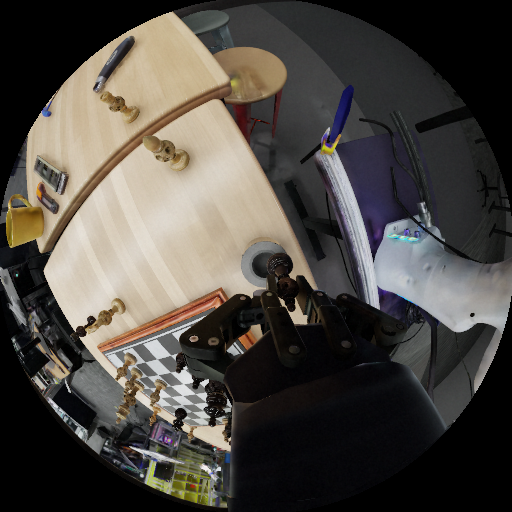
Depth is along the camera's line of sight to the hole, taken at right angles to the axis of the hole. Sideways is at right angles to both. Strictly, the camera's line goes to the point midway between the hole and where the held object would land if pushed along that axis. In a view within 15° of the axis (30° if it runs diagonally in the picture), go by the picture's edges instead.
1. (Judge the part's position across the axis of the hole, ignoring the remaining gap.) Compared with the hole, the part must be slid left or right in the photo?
Left
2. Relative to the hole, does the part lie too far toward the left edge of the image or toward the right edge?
It lies too far toward the right edge.
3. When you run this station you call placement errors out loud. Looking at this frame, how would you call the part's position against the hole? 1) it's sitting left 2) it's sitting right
2
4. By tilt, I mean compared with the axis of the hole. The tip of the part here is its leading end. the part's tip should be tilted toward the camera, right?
no
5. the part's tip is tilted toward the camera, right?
yes
